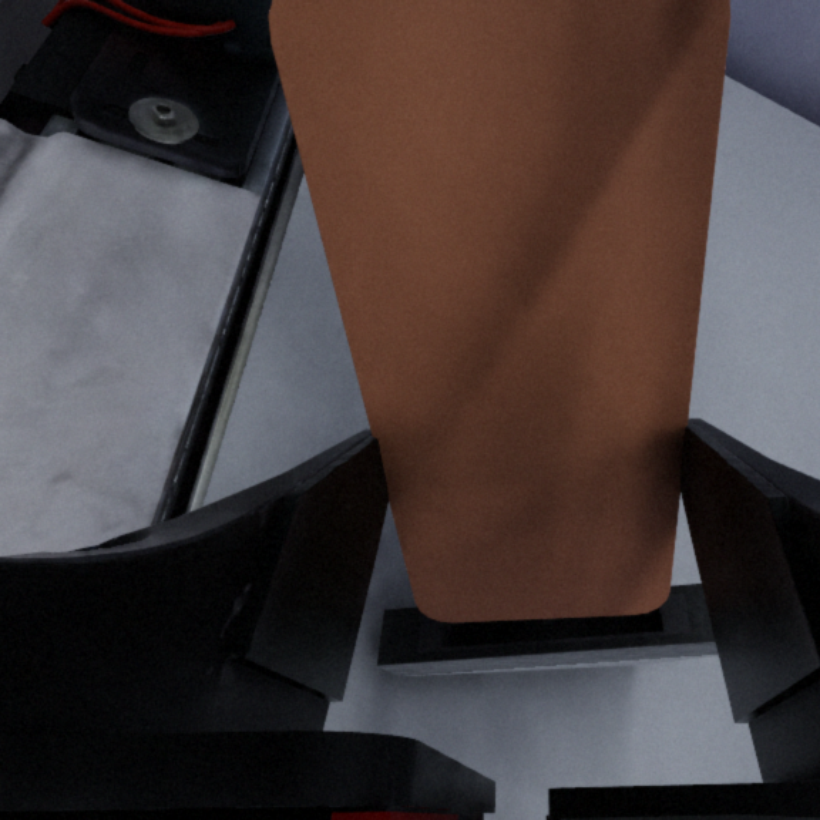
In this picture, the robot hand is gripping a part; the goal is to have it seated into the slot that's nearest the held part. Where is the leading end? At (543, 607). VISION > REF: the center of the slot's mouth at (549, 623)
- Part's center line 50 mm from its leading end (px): (534, 483)
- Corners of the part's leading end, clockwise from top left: (441, 600), (646, 591), (651, 614), (436, 624)
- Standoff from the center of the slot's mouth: 25 mm
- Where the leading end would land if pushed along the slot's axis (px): (555, 626)

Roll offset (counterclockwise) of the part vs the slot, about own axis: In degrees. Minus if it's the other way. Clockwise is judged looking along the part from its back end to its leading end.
1.5

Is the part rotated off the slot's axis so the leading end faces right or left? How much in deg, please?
Left, 6.1°

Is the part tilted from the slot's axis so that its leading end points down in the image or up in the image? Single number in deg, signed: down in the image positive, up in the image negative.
23.1

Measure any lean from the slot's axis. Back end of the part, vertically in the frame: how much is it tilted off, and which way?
23.1°, up

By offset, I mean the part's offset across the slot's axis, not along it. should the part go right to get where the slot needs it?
no

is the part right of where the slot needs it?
yes

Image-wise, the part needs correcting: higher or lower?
Higher
